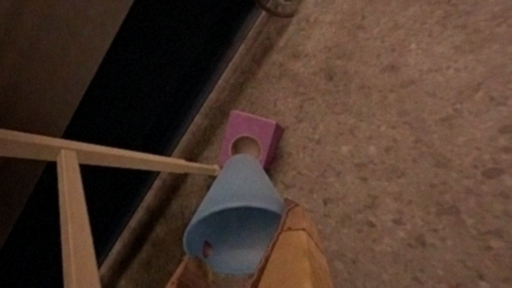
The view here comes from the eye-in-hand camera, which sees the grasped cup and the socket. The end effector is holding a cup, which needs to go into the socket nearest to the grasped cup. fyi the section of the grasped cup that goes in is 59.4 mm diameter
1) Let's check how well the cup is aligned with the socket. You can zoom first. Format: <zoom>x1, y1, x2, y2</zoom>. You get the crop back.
<zoom>150, 60, 330, 240</zoom>
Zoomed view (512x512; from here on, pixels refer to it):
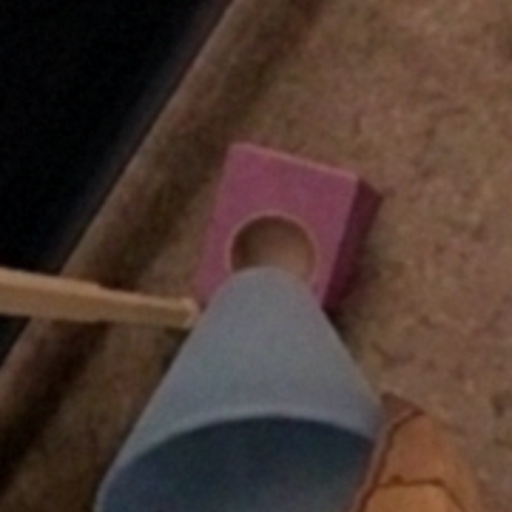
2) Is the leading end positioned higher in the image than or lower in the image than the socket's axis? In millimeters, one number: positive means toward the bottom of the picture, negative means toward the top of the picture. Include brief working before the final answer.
Leading end at (263, 307), socket at (272, 258)
Gap along the axis ≈ 143.7 mm
Pushed straight in, it lands at (292, 238)
Its miss has a component of 20.6 px toward the top of the picture
Scale that way ≈ 1.4 px/mm
Offset = 20.6 / 1.4 = 14.7 mm
Final answer: -14.7
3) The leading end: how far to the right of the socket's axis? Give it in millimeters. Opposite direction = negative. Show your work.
Leading end at (263, 307), socket at (272, 258)
Gap along the axis ≈ 143.7 mm
Pushed straight in, it lands at (292, 238)
Its miss has a component of 20.4 px to the right
Scale that way ≈ 1.43 px/mm
Offset = 20.4 / 1.43 = 14.3 mm
Final answer: 14.3
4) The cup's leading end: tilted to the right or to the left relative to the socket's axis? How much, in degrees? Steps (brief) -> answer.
Leading end at (263, 307)
50 mm back along its center line: (263, 399)
If it were straight, that would be at (240, 360)
The difference has a component of 20.3 px to the right
At about 3.08 px/mm, that's 20.3 / 3.08 = 6.6 mm
Its tail end leans asin(6.6 / 50) = 8° that way, so its leading end points to the left
Final answer: left, 8°
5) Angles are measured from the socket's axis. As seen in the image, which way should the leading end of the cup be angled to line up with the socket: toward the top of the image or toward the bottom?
bottom
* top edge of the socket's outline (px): (272, 215)
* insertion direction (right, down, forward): [0.07, -0.20, 0.98]
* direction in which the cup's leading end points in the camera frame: [-0.07, -0.48, 0.87]
